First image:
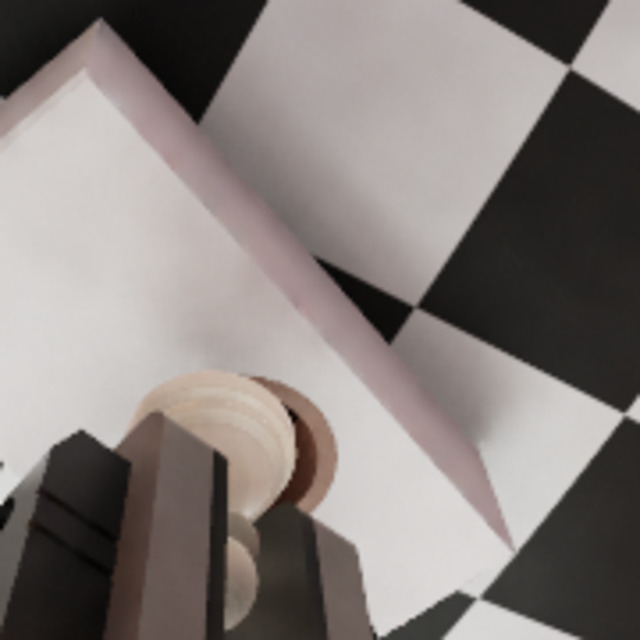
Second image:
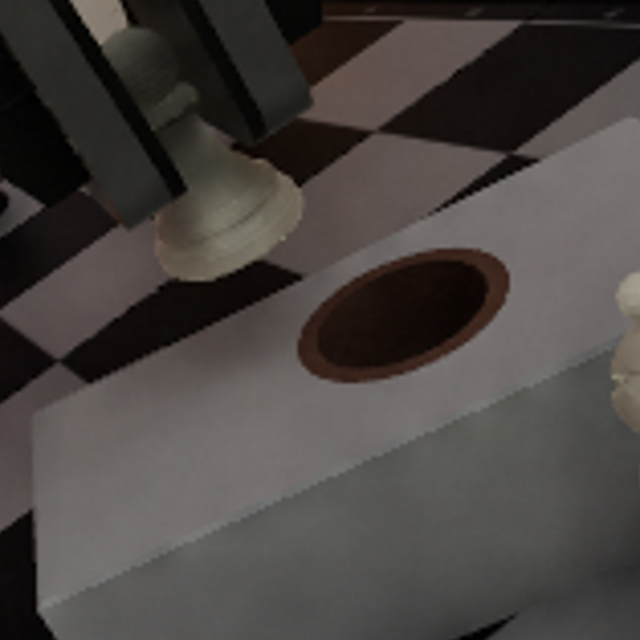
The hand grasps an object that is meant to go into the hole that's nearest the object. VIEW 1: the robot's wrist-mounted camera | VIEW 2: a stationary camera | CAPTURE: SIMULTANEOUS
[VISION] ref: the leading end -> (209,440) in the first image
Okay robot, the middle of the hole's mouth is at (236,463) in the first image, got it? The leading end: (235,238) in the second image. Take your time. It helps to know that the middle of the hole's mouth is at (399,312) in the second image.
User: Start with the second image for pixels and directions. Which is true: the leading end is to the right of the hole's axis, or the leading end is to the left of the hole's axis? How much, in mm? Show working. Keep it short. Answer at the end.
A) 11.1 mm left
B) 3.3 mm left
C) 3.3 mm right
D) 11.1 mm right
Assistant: Leading end at (235,238), hole at (399,312)
Gap along the axis ≈ 13.6 mm
Pushed straight in, it lands at (291,338)
Its miss has a component of 107.0 px to the left
Scale that way ≈ 9.68 px/mm
Offset = 107.0 / 9.68 = 11.1 mm
=> A

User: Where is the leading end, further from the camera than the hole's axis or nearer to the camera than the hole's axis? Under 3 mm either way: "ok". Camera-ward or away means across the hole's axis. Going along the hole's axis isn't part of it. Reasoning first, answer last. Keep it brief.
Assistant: The second image: leading end at (235,238), hole at (399,312)
The first image: leading end at (209,440), hole at (236,463)
Let g be the gap along the axis, d the offset away from the second image's camera, and s the offset to the right in the second image
s ≈ -11.1 mm
In the second image it looks 14.1 mm out along the axis: 0.87 g + 0.49 d + 0.02 s = 14.1
In the first image it looks -2.4 mm across the axis (right is positive): 0.81 d + 0.58 s = -2.4
Solving: g = 13.7 mm, d = 5.0 mm
=> further

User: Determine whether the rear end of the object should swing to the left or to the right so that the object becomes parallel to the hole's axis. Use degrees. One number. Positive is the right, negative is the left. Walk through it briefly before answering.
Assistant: Leading end at (235,238)
20 mm back along its center line: (144,82)
If it were straight, that would be at (147,79)
The difference has a component of 3.6 px to the left
At about 10.03 px/mm, that's 3.6 / 10.03 = 0.4 mm
Its rear end leans asin(0.4 / 20) = 1° that way, so its leading end points to the right
=> 1

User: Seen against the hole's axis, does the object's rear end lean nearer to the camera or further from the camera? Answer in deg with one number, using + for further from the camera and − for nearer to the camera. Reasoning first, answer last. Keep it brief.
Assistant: If it were straight, the object would be seen about 66° from end-on
It's seen about 66° from end-on
Its rear end leans 66 - 66 = 0°
=> 0
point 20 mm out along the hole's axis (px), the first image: (241,577)
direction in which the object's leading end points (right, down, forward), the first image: [0.08, -0.35, 0.93]
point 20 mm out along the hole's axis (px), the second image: (316,153)
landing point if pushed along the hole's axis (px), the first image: (208,371)
